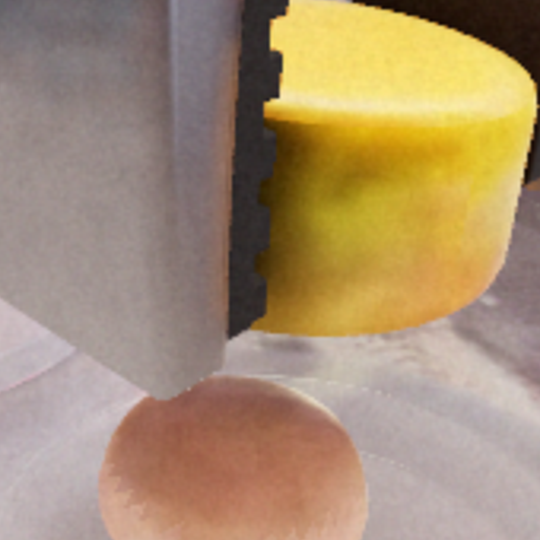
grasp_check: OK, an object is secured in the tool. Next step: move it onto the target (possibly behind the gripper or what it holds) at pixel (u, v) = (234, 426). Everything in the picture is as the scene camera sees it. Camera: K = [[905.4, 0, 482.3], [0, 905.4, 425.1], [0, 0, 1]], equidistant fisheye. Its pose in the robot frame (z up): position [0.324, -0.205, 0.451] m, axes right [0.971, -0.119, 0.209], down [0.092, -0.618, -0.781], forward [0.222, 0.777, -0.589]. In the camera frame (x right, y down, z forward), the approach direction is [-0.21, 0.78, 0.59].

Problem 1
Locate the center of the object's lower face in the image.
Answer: (297, 225)

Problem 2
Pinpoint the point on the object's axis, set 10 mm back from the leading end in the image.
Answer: (315, 99)

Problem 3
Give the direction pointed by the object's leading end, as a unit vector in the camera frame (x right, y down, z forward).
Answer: [-0.22, 0.78, 0.59]

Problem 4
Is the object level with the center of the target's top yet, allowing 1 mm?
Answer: no

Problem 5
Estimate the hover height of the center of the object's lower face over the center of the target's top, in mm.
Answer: 19.2

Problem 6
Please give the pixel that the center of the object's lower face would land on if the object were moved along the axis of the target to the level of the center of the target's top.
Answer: (275, 425)

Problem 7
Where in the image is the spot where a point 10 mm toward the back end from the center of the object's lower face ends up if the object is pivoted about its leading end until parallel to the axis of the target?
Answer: (314, 99)

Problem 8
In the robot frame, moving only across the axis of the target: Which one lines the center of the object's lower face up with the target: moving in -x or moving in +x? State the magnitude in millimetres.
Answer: 3.6 mm -x

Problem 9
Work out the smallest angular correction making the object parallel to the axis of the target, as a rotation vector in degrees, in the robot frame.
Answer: [0, 0, 0]

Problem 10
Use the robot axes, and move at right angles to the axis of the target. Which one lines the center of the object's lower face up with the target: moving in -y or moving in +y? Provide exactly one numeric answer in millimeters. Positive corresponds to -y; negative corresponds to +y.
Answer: 0.6

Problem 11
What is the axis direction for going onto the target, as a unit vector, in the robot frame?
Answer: [0.00, 0.00, -1.00]

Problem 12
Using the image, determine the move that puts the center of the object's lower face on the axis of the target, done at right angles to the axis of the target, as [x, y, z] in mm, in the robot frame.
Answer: [-3.6, -0.6, 0.0]
